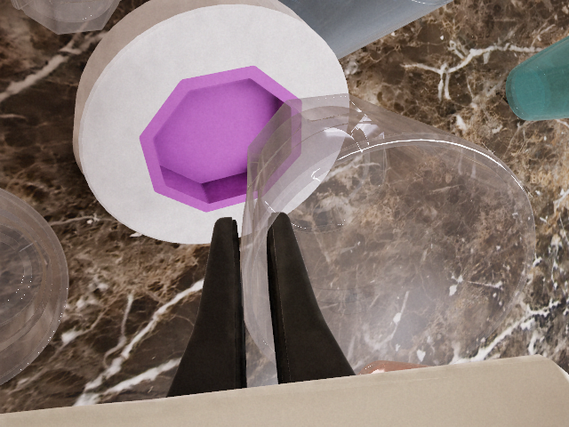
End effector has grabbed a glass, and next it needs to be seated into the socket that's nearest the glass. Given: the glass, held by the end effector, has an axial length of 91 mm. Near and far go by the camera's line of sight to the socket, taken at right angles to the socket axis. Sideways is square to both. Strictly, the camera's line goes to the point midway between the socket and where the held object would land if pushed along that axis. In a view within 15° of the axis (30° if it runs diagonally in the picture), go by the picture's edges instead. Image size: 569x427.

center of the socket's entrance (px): [227, 146]
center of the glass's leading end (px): [319, 165]
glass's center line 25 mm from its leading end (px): [333, 187]
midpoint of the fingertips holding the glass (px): [251, 229]
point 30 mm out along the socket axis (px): [247, 184]
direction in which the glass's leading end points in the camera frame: [-0.15, -0.45, 0.88]
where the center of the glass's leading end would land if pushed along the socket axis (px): [290, 125]
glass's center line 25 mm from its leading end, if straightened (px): [344, 200]
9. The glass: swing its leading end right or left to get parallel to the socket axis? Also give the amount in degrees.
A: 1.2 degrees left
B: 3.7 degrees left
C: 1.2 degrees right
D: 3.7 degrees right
B
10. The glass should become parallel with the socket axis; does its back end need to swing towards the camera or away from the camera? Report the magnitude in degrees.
21.0 degrees away
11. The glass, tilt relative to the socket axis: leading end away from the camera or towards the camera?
away
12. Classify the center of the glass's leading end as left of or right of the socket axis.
right
